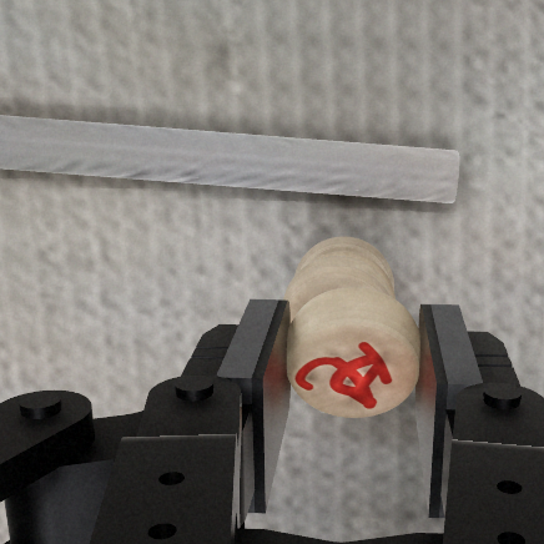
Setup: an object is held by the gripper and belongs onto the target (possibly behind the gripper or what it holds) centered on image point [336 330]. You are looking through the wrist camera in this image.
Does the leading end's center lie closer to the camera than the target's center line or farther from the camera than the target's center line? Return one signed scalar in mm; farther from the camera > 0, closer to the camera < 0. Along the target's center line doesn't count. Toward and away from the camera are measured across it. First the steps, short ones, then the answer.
Leading end at (354, 333), target at (336, 330)
Gap along the axis ≈ 19.3 mm
Pushed straight on, it lands at (357, 308)
Its miss has a component of 25.1 px closer to the camera
Scale that way ≈ 4.65 px/mm
Offset = 25.1 / 4.65 = 5.4 mm
Answer: -5.4

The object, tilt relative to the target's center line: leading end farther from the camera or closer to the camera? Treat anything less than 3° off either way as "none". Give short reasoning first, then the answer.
If it were straight, the object would be seen about 16° from end-on
It's seen about 40° from end-on
Its rear end leans 40 - 16 = 24° farther from the camera, so its leading end points closer to the camera
Answer: Closer

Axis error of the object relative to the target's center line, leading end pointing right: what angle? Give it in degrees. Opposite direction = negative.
-4

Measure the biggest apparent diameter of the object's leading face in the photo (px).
128

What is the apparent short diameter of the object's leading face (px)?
97

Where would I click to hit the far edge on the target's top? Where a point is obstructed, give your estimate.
(328, 383)

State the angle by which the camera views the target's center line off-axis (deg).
16

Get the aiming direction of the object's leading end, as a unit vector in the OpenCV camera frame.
[0.01, -0.65, 0.76]

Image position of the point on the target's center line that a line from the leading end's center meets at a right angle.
(331, 358)
